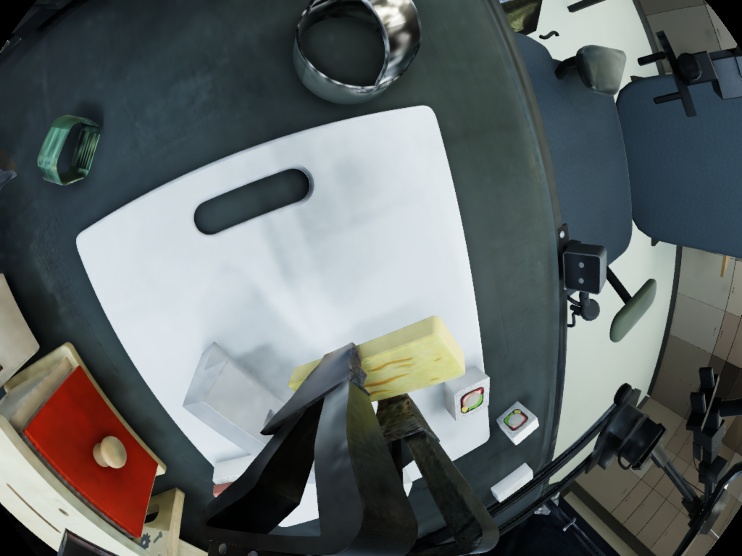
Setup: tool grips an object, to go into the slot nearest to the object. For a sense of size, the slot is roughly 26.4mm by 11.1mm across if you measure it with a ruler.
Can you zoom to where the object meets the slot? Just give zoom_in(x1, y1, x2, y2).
zoom_in(160, 176, 540, 556)
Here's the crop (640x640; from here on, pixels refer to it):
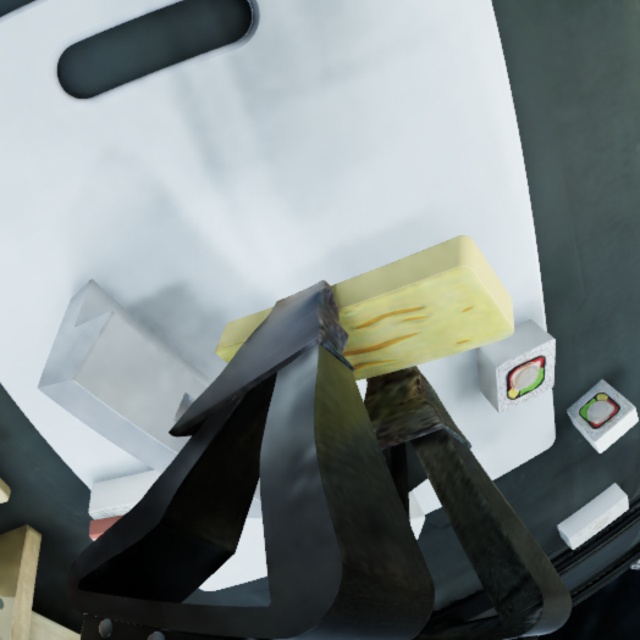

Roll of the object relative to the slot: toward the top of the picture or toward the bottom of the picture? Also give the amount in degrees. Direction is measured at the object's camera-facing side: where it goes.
1.0° up

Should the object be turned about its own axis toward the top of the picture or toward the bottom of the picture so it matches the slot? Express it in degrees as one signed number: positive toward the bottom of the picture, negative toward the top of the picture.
1.0

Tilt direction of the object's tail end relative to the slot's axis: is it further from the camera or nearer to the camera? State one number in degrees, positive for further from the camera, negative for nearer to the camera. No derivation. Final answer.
0.7

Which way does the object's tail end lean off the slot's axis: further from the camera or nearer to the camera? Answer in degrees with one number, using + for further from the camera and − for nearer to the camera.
0.7

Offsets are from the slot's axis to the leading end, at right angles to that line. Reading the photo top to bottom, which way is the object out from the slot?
Toward the top

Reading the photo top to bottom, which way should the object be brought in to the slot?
Toward the bottom

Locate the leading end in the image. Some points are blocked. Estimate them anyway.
[247, 362]

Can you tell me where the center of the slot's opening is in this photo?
[209, 426]

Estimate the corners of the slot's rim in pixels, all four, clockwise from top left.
[185, 391], [241, 431], [232, 459], [173, 420]

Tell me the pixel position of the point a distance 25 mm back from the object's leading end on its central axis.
[313, 344]

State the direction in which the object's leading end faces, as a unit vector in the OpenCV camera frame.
[-0.81, 0.41, 0.43]

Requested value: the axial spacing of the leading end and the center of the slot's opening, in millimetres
28

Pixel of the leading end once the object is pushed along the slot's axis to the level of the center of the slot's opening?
[190, 376]

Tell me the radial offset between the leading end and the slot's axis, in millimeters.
18

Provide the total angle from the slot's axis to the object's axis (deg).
0.8
